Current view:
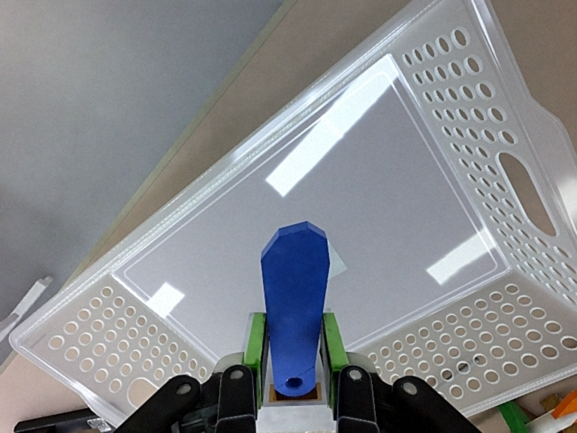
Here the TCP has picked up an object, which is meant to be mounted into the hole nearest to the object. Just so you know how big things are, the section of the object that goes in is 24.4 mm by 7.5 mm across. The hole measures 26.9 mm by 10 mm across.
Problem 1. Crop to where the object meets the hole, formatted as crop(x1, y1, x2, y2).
crop(190, 243, 380, 433)
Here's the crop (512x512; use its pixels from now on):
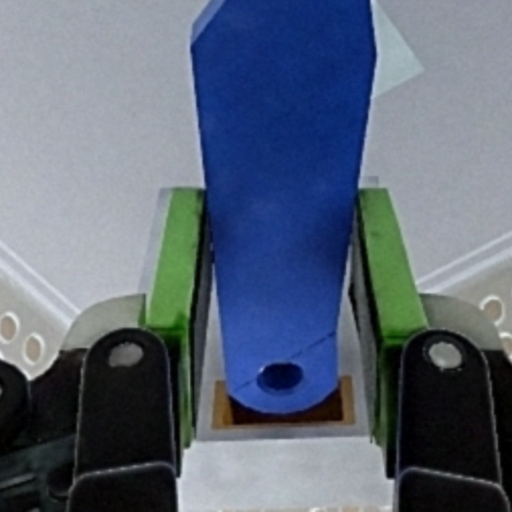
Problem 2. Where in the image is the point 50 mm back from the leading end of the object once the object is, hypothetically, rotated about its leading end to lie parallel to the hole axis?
(260,226)
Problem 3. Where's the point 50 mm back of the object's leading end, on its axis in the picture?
(281,235)
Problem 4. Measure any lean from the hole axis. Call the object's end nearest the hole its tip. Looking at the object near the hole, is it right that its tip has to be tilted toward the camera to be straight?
Yes
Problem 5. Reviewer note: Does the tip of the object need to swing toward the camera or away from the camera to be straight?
The tip needs to swing 3.4° toward the camera.
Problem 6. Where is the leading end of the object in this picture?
(281,398)
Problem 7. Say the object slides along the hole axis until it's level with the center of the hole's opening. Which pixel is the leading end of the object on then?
(282,403)
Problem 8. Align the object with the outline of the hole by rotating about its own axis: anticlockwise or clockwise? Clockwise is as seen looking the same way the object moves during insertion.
Clockwise
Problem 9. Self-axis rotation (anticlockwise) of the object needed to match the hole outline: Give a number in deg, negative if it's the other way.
-3.4
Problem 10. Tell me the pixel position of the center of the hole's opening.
(283,401)
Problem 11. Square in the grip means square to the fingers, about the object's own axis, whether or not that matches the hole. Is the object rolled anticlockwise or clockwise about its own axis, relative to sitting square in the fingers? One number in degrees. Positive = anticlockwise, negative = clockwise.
2.1
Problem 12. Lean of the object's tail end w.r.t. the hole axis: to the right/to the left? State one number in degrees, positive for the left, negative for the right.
-4.5
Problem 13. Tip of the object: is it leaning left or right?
Left.
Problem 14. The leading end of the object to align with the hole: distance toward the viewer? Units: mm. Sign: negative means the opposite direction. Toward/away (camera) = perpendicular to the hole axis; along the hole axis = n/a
-0.3
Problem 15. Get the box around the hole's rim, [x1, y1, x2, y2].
[222, 379, 343, 425]
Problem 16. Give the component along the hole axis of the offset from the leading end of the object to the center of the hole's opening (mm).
1.7 mm
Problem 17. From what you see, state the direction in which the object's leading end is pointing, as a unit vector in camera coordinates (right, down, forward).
[0.01, 0.90, 0.43]
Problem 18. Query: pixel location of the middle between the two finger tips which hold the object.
(280,228)
